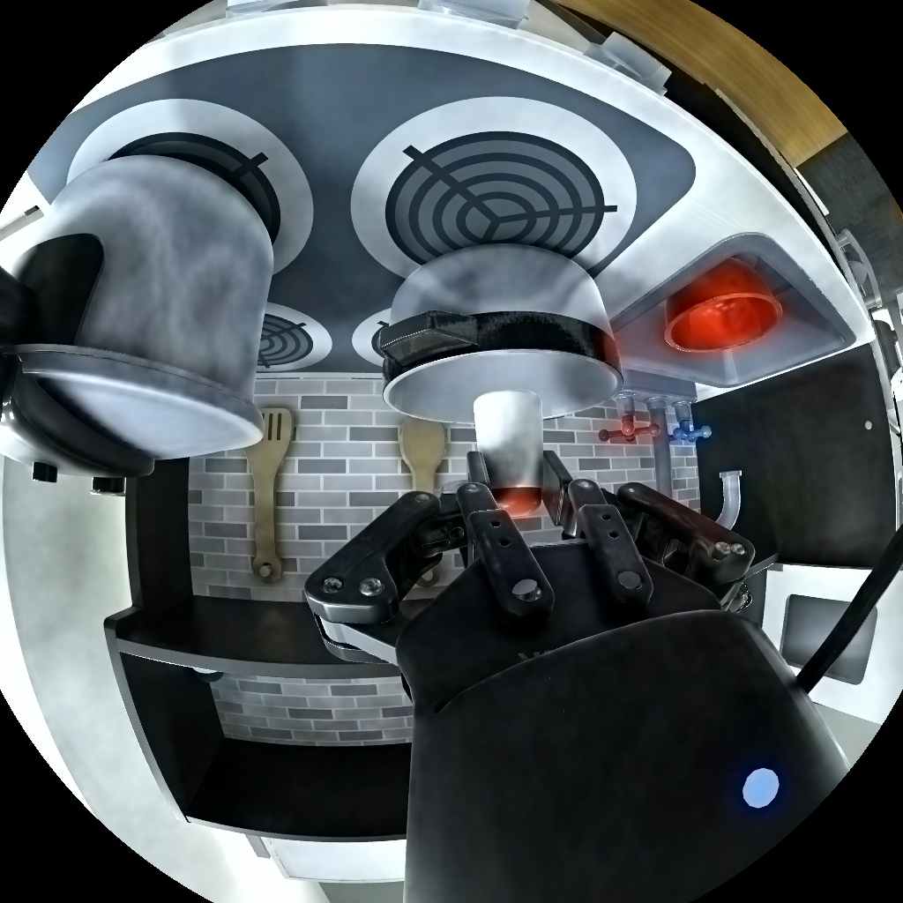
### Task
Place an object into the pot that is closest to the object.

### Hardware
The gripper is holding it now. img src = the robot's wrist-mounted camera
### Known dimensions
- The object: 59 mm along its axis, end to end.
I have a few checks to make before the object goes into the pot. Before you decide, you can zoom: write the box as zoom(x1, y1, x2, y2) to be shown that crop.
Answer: zoom(320, 230, 730, 640)
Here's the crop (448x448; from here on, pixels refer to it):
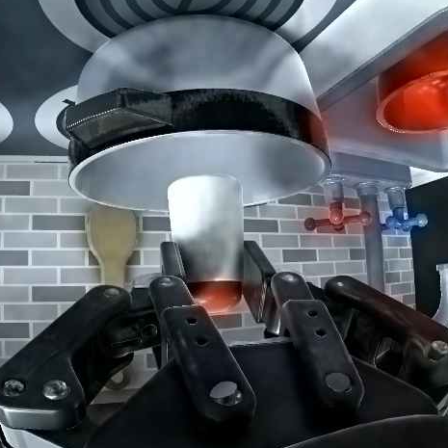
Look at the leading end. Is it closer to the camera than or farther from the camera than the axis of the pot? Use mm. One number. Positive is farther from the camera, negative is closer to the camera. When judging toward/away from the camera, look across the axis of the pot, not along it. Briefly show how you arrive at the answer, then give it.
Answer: Leading end at (204, 185), pot at (200, 184)
Gap along the axis ≈ 2.2 mm
Pushed straight in, it lands at (204, 181)
Its miss has a component of 3.1 px closer to the camera
Scale that way ≈ 0.59 px/mm
Offset = 3.1 / 0.59 = 5.3 mm
Answer: -5.3
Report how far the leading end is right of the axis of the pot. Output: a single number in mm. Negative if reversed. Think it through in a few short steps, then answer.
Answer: Leading end at (204, 185), pot at (200, 184)
Gap along the axis ≈ 2.2 mm
Pushed straight in, it lands at (204, 181)
Its miss has a component of 4.1 px right
Scale that way ≈ 2.12 px/mm
Offset = 4.1 / 2.12 = 1.9 mm
Answer: +1.9
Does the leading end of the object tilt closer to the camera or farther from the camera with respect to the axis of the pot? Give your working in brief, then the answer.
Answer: If it were straight, the object would be seen about 74° from end-on
It's seen about 70° from end-on
Its back end leans 74 - 70 = 4° closer to the camera, so its leading end points farther from the camera
Answer: Farther
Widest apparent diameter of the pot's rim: 249 px
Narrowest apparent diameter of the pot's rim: 74 px
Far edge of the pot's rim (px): (202, 210)
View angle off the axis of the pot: 74°
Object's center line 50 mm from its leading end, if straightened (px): (210, 294)
